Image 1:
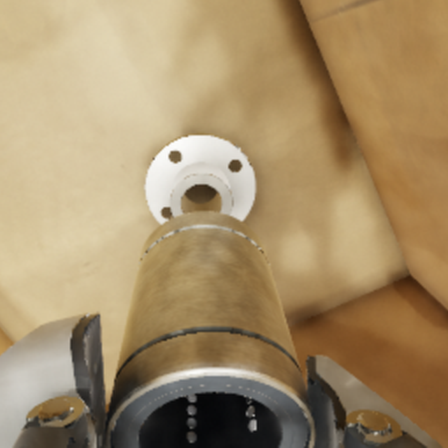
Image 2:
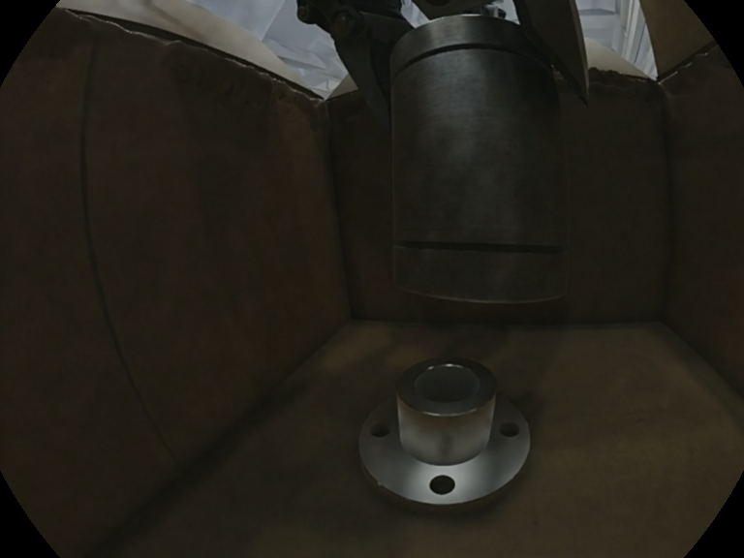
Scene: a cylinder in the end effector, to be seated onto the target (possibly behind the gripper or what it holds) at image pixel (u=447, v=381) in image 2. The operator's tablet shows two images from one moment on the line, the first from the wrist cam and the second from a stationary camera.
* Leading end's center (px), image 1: (203, 266)
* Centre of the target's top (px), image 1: (201, 204)
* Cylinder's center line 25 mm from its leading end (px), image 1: (205, 310)
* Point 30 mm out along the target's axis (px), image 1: (203, 231)
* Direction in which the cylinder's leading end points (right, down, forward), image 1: [-0.03, -0.45, 0.89]
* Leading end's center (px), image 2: (479, 283)
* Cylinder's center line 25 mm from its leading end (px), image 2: (481, 197)
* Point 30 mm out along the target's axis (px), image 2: (445, 277)
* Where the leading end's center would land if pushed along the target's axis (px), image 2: (478, 354)
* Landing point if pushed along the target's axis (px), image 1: (201, 240)

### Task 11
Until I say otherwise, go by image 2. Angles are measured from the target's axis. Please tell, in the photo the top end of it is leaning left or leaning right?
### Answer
right

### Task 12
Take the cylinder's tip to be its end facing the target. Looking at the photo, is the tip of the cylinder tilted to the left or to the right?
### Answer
To the left.

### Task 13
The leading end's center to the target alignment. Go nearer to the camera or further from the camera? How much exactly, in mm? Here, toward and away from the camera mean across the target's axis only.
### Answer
15 mm nearer

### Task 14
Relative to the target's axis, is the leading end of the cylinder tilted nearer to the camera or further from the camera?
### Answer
Nearer
